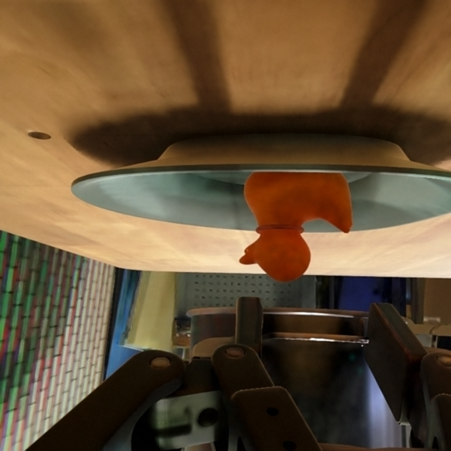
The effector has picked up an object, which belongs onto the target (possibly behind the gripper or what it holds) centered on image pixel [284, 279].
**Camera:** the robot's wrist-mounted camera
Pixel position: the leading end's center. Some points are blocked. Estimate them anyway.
[293, 315]
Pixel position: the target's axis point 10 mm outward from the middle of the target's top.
[283, 301]
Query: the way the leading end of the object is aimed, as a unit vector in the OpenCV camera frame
[0.04, -0.97, 0.24]
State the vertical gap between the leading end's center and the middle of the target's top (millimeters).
16 mm
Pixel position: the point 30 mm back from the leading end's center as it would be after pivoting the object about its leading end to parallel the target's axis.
[293, 385]
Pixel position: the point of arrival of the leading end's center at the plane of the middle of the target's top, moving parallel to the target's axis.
[293, 280]
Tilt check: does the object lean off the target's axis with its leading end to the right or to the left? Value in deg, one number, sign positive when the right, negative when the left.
0
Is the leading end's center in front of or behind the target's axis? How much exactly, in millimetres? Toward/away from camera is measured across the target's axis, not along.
Hard to tell from this view: probably between 3 mm in front and 22 mm behind. I'd look again from closer, or from another side.
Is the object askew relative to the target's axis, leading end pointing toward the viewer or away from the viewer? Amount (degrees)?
away, 4°
